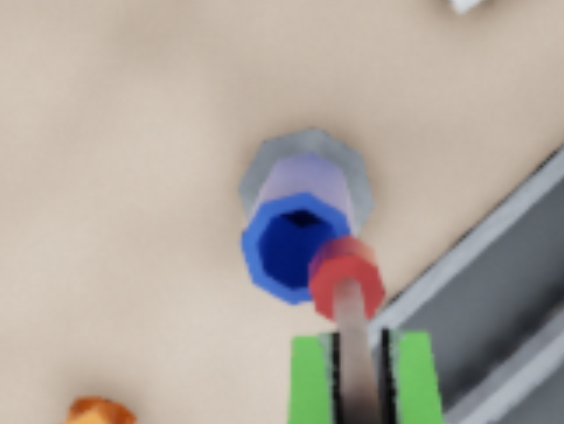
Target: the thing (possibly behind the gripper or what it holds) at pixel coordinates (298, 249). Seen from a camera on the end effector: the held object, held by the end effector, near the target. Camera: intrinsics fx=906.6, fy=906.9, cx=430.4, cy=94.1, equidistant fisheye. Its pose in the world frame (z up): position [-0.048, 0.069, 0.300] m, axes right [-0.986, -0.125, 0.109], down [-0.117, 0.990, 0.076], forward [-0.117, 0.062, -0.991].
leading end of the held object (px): (345, 269)
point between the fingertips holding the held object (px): (359, 391)
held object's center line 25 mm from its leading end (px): (347, 295)
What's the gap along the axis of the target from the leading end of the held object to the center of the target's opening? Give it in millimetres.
Unclear from nearly end-on: about 0 to 16 mm. A side view would settle it.
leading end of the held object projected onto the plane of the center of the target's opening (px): (345, 267)
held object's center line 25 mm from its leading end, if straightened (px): (346, 296)
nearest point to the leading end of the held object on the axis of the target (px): (298, 250)
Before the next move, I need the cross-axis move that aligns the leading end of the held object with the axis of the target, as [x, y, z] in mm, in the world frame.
[13.1, -3.7, 0.0]
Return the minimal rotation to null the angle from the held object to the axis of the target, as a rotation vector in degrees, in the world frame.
[0, 0, 0]
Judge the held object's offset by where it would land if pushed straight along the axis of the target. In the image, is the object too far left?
No
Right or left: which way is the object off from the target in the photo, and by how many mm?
Right, 12.5 mm
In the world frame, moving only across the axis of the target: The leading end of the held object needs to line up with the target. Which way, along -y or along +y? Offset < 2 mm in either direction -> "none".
-y
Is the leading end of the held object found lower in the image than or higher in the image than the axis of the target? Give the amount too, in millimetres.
5.3 mm lower
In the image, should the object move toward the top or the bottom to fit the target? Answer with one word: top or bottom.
top
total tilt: 1°
